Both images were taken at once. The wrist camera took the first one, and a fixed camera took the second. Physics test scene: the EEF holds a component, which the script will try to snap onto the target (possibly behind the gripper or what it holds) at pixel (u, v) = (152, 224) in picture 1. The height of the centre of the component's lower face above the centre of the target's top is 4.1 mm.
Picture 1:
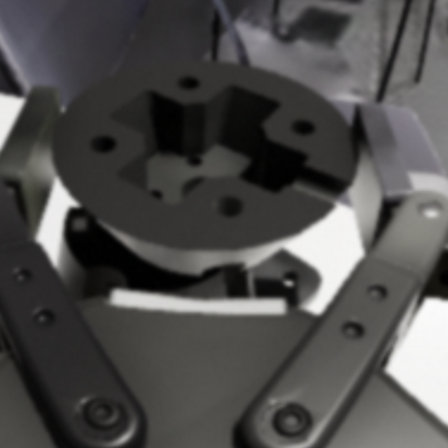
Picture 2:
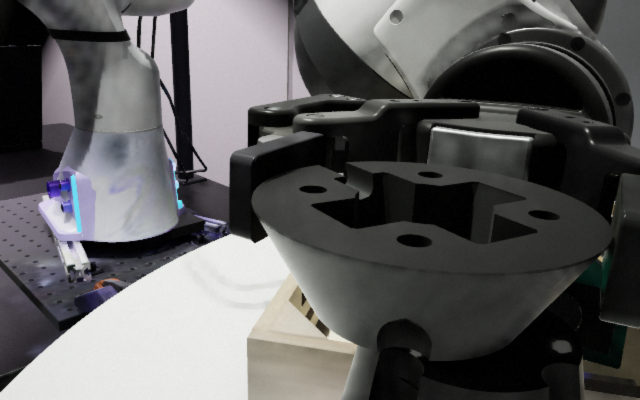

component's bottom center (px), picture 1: (202, 209)
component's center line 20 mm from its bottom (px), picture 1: (205, 151)
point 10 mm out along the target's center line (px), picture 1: (152, 197)
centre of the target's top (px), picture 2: (470, 327)
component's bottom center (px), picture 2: (413, 304)
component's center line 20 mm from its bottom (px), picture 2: (421, 221)
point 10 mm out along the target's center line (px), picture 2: (474, 288)
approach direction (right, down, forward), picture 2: [-0.03, 0.95, 0.31]
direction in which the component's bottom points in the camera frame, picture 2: [-0.05, 0.95, 0.29]
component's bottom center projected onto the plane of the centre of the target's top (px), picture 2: (411, 319)
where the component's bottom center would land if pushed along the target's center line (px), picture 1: (201, 220)
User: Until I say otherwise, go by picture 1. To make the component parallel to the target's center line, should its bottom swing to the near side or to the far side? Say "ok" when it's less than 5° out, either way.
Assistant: ok
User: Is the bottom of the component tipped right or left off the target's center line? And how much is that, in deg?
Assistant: right, 1°
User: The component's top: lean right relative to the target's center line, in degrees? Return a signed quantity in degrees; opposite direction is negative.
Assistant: -1
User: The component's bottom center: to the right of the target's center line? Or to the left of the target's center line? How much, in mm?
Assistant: right, 13 mm
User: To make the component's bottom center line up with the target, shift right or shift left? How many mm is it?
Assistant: left, 13 mm
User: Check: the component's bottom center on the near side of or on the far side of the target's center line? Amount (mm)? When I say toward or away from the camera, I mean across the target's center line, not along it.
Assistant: far side, 2 mm
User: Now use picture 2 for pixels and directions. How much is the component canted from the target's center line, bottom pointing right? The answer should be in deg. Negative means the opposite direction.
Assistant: -1
